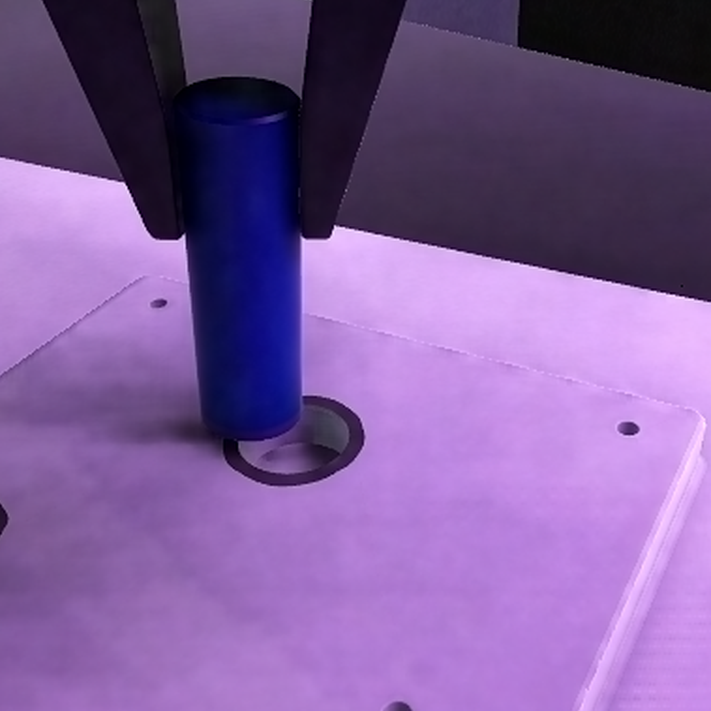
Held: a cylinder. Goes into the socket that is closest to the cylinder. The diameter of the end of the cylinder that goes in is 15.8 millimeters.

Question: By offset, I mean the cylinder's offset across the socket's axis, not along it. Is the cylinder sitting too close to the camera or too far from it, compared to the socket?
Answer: Too far
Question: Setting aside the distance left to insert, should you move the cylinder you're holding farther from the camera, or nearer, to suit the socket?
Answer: Nearer
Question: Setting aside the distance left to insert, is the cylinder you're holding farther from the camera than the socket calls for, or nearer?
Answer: Farther
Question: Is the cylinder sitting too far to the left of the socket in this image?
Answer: Yes
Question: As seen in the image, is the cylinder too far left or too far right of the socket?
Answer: Too far left
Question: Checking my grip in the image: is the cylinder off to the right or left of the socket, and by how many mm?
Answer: Left, 5.9 mm
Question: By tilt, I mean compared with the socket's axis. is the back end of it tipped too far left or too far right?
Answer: right
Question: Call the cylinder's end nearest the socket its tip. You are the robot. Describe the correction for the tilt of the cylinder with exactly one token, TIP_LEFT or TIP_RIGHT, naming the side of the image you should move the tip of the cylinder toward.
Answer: TIP_RIGHT
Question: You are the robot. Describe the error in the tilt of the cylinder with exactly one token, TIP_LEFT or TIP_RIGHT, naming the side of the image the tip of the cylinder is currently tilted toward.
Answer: TIP_LEFT
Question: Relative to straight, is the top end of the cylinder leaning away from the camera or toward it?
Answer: It leans 2 degrees toward the camera.
